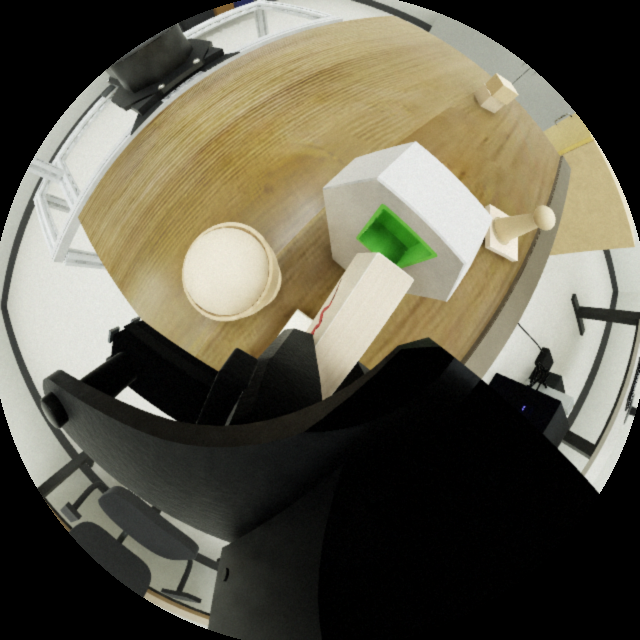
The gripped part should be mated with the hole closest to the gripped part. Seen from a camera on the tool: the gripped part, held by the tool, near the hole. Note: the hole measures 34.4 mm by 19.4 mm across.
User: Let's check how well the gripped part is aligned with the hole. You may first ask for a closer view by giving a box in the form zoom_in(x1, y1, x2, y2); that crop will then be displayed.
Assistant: zoom_in(260, 180, 490, 410)
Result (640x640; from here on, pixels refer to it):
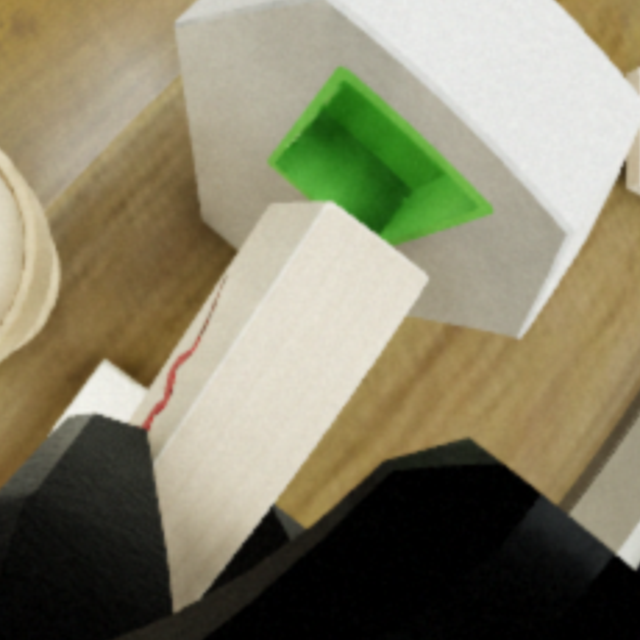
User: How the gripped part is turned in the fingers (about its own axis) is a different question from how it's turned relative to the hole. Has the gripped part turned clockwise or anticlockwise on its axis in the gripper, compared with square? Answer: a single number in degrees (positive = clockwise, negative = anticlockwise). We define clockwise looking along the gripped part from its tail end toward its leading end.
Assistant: 0
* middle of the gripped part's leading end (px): (340,232)
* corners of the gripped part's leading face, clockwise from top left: (270,201), (329,198), (432,277), (348,256)
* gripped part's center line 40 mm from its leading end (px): (176,477)
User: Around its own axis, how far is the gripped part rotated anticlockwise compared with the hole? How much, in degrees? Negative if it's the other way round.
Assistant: -7
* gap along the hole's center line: 5.7 mm
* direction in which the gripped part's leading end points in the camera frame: [0.54, -0.82, -0.21]
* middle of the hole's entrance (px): (359,179)
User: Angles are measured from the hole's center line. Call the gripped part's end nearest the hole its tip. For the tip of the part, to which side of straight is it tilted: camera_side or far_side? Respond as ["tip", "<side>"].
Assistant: ["tip", "camera_side"]
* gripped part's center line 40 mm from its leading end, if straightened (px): (143,468)
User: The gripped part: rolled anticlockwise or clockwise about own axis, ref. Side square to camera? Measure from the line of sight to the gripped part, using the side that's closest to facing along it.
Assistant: clockwise
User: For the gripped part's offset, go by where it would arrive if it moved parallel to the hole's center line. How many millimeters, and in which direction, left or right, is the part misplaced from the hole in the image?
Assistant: 2.5 mm, right
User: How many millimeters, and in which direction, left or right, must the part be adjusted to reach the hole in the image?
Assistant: 2.5 mm, left
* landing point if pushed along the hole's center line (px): (365,202)
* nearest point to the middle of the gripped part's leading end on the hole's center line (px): (333,211)
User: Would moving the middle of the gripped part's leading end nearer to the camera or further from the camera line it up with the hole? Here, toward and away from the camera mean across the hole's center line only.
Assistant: nearer
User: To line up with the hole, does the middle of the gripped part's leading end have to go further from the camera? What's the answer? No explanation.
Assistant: no
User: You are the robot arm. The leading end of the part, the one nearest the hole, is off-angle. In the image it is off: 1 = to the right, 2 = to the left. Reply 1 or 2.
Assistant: 2
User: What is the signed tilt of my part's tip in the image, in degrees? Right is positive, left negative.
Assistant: -6°
